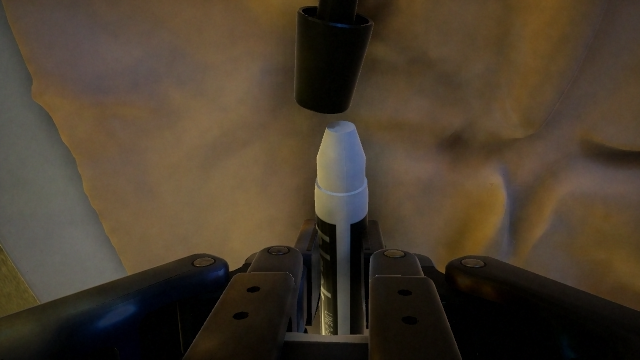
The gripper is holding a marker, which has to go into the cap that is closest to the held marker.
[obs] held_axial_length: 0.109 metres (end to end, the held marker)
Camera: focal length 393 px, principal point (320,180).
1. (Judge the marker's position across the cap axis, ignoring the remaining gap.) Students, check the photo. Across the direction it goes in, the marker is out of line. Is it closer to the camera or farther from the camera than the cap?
Closer
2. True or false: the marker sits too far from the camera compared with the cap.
False
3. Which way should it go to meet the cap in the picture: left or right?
Left
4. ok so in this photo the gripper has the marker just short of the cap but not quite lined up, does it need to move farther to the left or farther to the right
farther to the left
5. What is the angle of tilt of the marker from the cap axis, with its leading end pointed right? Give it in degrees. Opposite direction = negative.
-10.5
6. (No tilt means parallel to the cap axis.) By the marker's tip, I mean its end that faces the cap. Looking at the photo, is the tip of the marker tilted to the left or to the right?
To the left.
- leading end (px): (340,126)
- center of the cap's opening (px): (322,101)
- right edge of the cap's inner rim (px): (348,106)
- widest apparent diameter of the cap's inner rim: 52 px
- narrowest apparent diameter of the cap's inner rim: 20 px
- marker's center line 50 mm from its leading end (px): (341,257)
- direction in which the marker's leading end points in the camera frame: [-0.04, -0.84, -0.54]
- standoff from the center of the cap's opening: 5 mm
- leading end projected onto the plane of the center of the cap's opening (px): (344,109)
